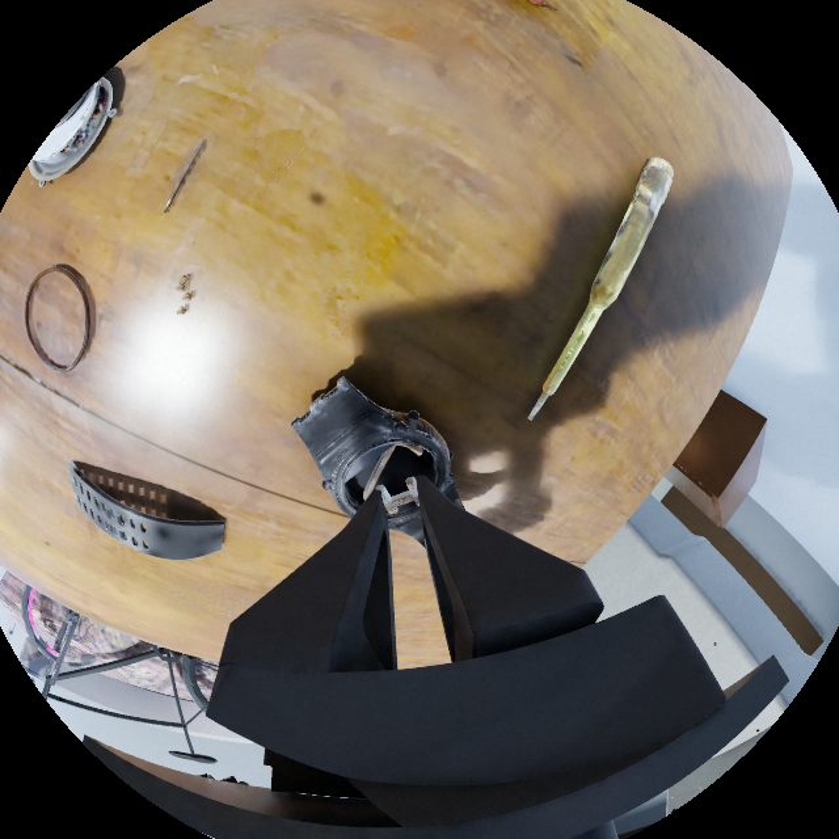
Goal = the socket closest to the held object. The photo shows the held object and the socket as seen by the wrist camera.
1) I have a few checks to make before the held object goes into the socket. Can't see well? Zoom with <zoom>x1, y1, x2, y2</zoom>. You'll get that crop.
<zoom>300, 350, 510, 560</zoom>
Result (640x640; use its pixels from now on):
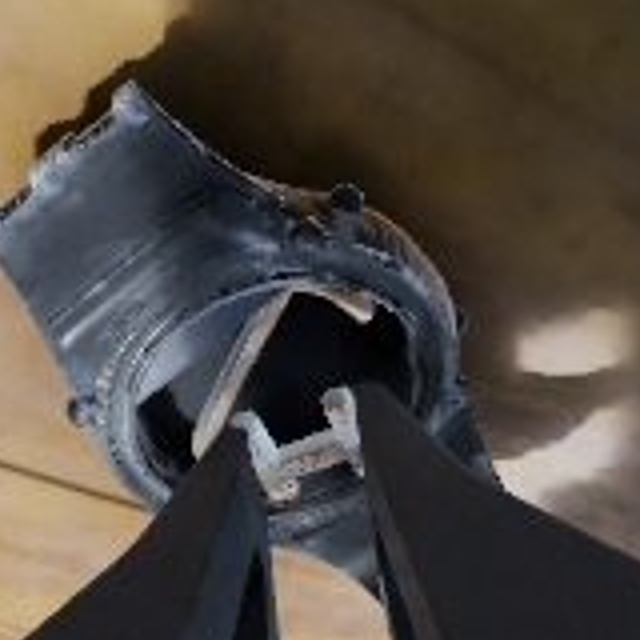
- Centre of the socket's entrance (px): (284, 410)
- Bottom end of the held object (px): (308, 436)
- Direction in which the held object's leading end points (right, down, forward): [-0.12, -0.50, 0.86]
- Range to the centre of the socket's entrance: 11.9 cm
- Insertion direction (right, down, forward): [-0.28, -0.48, 0.83]
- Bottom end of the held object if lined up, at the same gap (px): (294, 439)
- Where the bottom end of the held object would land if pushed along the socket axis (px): (297, 407)
